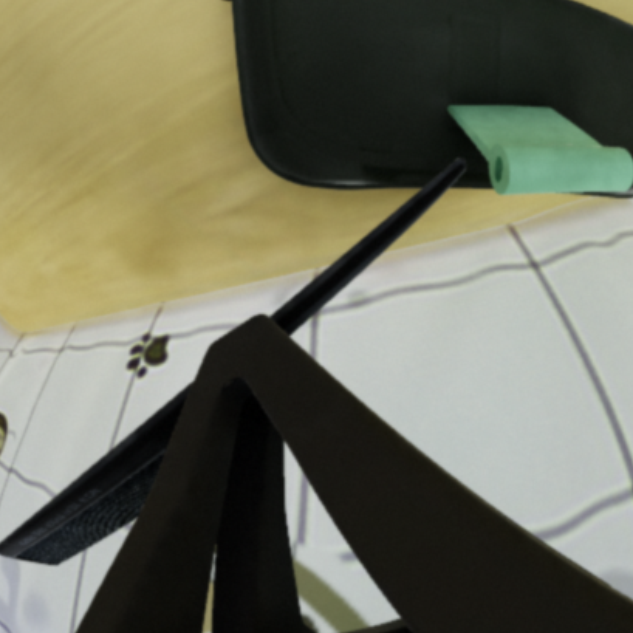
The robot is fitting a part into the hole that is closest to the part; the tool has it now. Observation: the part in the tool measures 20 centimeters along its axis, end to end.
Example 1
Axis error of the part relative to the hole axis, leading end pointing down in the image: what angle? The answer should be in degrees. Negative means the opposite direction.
-29
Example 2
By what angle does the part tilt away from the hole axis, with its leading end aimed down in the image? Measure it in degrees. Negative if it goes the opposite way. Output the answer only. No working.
-29
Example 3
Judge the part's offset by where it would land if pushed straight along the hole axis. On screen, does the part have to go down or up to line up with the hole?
Down
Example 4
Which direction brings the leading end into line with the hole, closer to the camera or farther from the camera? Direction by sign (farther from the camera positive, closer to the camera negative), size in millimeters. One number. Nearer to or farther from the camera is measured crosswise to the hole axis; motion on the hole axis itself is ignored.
-1.4
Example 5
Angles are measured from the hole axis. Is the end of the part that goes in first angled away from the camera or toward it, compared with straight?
away
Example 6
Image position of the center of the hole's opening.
[498, 169]
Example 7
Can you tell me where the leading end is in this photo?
[464, 162]
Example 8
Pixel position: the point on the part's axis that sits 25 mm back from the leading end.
[400, 219]
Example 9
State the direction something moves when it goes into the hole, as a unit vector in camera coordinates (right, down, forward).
[0.99, -0.09, -0.13]
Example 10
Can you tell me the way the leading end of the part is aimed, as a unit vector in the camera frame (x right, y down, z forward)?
[0.76, -0.64, 0.16]
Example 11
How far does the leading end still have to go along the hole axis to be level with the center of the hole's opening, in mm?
9.1 mm
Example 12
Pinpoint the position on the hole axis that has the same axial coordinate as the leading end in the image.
[466, 170]
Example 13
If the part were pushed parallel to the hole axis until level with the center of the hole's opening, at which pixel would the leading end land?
[495, 161]
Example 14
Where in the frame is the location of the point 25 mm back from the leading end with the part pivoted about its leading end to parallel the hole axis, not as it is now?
[369, 168]
